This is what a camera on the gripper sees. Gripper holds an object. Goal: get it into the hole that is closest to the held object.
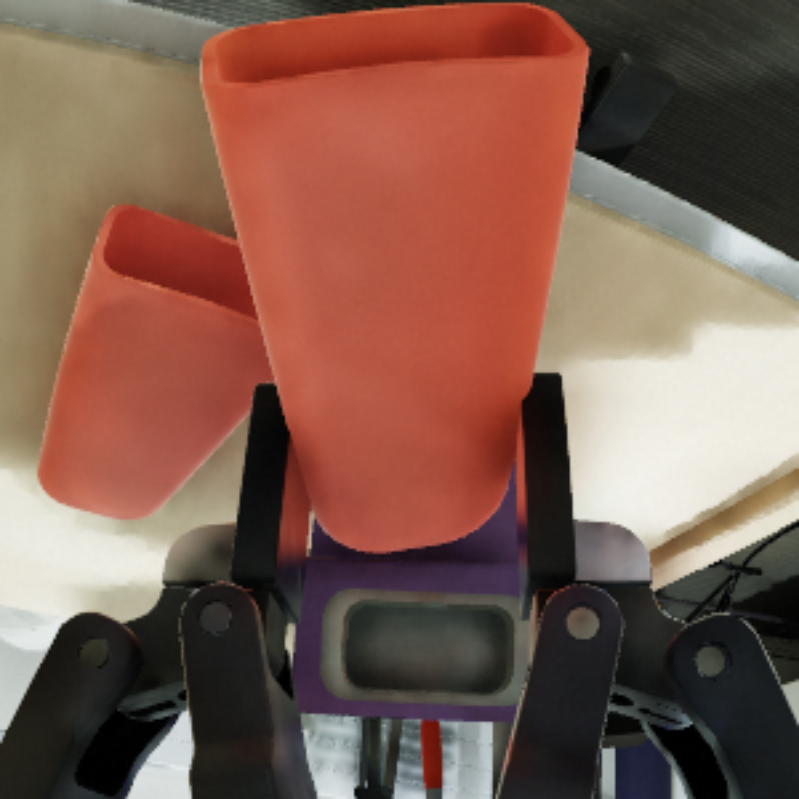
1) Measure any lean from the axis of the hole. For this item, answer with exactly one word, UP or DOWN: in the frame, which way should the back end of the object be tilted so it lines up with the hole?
DOWN
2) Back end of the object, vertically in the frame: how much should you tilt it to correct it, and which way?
22°, down
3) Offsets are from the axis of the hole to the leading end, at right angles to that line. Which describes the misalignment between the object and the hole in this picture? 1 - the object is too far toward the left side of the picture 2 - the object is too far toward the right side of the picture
1
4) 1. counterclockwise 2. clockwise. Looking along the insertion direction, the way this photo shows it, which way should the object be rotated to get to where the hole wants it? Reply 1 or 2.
2
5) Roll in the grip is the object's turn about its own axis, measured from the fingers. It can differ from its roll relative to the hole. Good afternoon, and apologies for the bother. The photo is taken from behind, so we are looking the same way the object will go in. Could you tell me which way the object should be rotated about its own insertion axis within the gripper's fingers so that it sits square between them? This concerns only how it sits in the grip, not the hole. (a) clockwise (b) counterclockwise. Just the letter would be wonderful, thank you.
a
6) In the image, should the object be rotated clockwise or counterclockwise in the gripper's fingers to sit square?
clockwise
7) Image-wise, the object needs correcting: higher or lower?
Lower
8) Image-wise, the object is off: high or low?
High
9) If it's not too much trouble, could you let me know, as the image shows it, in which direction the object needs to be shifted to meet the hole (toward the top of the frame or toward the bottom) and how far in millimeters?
Toward the bottom of the frame, 25.7 mm
